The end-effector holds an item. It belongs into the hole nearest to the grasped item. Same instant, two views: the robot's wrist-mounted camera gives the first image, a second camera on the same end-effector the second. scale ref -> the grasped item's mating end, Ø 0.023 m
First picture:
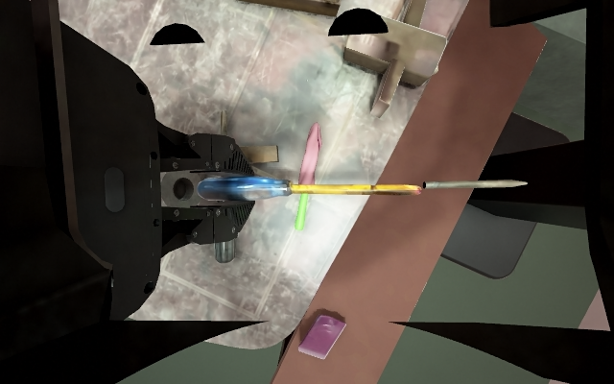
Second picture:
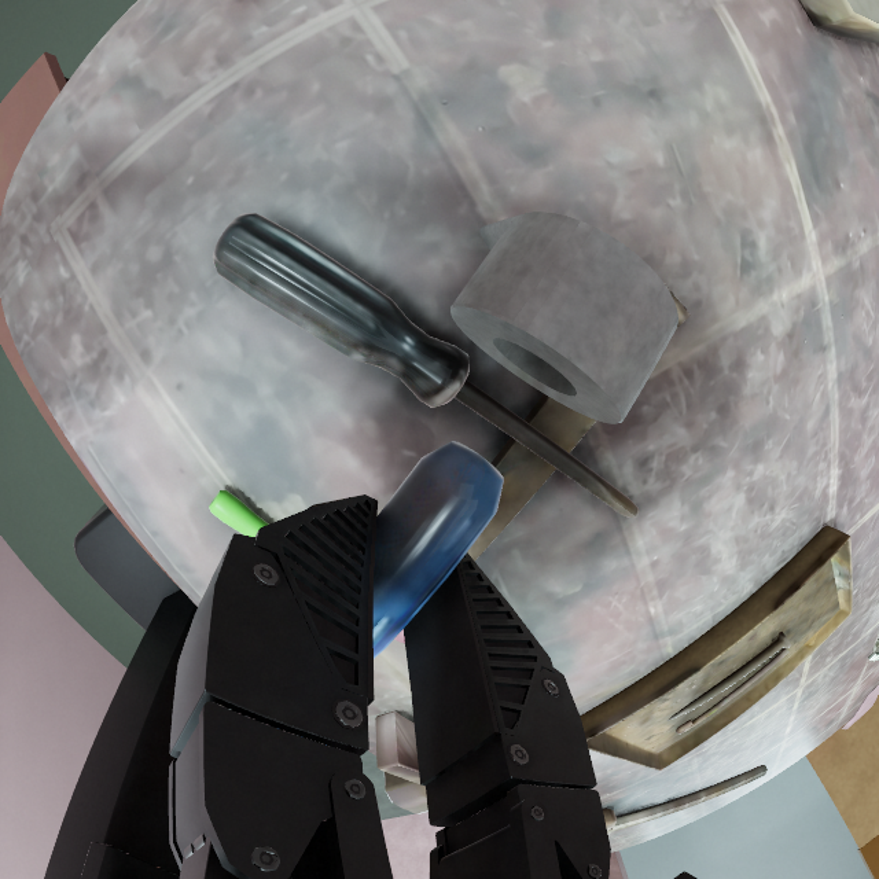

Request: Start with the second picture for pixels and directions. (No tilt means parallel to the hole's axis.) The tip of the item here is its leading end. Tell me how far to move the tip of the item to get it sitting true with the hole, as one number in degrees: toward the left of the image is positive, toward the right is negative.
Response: 3°

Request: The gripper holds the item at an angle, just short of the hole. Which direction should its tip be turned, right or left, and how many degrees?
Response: Left, 3 degrees

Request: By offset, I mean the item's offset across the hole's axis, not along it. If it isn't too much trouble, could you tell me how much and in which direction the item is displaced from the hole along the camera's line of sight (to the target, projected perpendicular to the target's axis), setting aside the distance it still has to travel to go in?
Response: 3 mm toward the camera

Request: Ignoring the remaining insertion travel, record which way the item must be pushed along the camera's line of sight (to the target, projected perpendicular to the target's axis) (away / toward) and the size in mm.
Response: Away, 3 mm

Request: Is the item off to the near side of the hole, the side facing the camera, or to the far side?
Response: near

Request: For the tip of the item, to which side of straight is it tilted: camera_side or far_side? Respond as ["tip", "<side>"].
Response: ["tip", "camera_side"]

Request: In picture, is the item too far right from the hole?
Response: Yes

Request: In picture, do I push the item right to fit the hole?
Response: No
